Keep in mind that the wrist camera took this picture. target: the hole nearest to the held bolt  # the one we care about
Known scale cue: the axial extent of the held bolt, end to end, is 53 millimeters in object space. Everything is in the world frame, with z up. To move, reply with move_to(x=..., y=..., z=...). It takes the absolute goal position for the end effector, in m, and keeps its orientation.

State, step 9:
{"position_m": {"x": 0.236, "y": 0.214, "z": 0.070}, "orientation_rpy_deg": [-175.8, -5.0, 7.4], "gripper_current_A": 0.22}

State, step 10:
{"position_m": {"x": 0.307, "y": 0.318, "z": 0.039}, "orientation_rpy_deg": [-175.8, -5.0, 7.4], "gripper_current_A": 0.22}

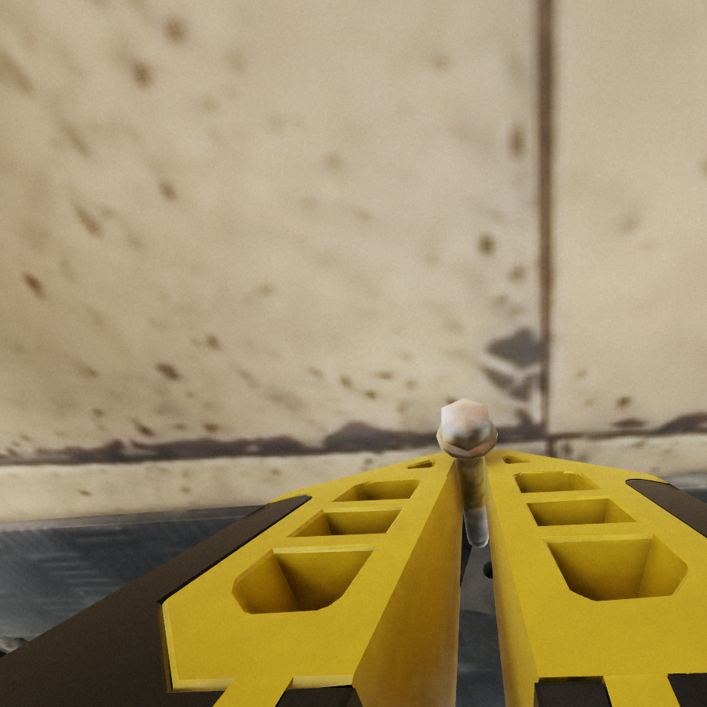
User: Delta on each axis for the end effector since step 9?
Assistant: {"x": 0.071, "y": 0.104, "z": -0.031}
